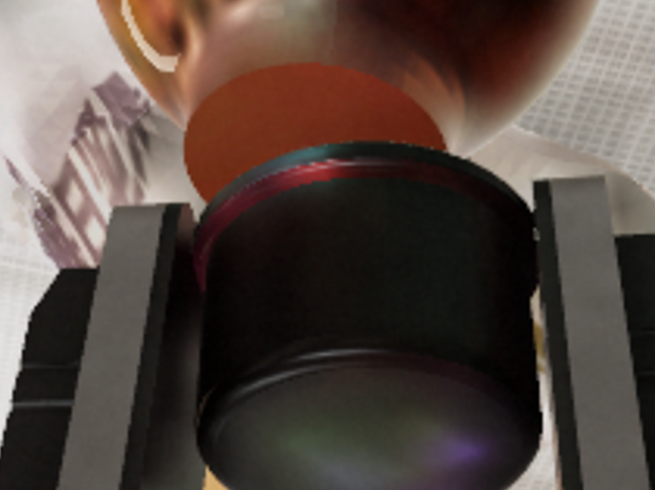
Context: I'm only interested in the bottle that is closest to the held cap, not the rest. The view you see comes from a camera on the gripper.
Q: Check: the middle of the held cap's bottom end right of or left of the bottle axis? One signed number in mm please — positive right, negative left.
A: 6
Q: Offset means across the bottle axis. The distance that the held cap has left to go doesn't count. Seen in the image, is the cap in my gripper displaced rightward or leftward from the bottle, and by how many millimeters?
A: Rightward, 6 mm
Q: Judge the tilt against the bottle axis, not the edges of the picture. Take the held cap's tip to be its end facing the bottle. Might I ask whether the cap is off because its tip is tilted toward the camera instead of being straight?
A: Yes
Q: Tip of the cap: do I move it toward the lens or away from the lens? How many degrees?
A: Away from the lens, 4°
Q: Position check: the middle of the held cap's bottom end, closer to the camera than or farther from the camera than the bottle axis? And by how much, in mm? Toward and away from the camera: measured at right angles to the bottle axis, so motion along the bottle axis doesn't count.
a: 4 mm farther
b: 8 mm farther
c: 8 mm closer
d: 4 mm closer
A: a
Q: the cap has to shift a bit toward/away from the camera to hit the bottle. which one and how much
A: toward, 4 mm
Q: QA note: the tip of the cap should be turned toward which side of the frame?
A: Right
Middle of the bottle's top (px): [315, 162]
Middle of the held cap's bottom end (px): [366, 252]
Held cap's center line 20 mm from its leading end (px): [369, 442]
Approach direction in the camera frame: [0.07, -0.60, 0.79]
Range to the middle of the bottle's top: 16.4 cm
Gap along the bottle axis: 8 mm
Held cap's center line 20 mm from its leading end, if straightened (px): [350, 430]
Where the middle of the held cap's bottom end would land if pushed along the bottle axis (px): [371, 194]
